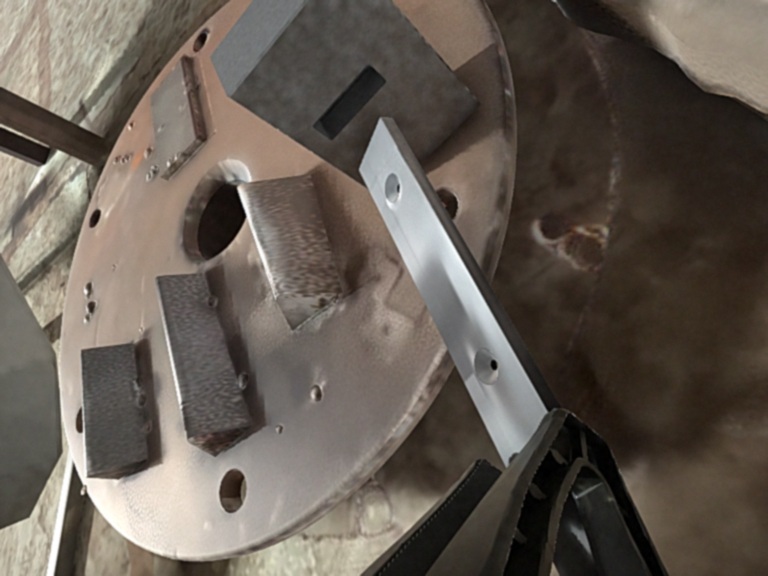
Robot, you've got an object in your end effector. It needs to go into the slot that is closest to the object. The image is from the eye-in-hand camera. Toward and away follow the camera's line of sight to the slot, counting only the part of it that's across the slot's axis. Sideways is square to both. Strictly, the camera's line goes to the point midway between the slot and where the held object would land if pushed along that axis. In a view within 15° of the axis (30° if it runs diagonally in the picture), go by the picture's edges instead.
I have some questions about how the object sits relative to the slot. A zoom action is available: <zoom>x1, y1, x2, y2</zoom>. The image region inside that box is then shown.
<zoom>180, 0, 550, 370</zoom>
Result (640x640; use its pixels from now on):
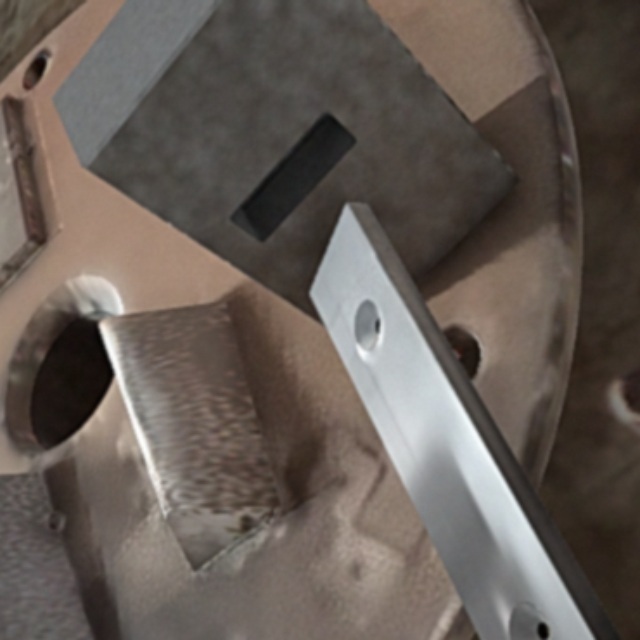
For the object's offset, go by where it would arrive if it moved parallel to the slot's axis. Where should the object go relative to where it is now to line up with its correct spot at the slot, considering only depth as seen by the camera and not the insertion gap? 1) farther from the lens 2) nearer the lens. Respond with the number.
2
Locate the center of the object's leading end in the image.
(336, 249)
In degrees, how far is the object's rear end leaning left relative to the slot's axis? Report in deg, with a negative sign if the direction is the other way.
4
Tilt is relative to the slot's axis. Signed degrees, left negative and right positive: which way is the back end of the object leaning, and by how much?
-4°
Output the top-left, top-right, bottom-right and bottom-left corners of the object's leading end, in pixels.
(346, 200), (368, 202), (328, 293), (308, 293)
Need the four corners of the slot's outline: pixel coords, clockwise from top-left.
(326, 109), (358, 140), (262, 244), (227, 219)
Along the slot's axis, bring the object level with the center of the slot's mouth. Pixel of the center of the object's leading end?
(312, 213)
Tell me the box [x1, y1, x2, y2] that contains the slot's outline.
[227, 109, 358, 244]
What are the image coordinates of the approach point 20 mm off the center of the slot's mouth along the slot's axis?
(333, 240)
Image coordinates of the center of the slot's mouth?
(292, 179)
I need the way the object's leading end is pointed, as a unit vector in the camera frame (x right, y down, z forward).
[-0.36, -0.78, 0.51]
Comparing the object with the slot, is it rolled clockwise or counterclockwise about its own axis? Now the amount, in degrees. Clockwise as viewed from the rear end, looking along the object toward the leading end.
Counterclockwise, 30°
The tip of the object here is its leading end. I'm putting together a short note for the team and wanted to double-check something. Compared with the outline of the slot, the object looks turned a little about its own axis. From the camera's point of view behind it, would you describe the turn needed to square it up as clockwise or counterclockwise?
Clockwise
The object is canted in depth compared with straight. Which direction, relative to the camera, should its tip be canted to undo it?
Away from the camera
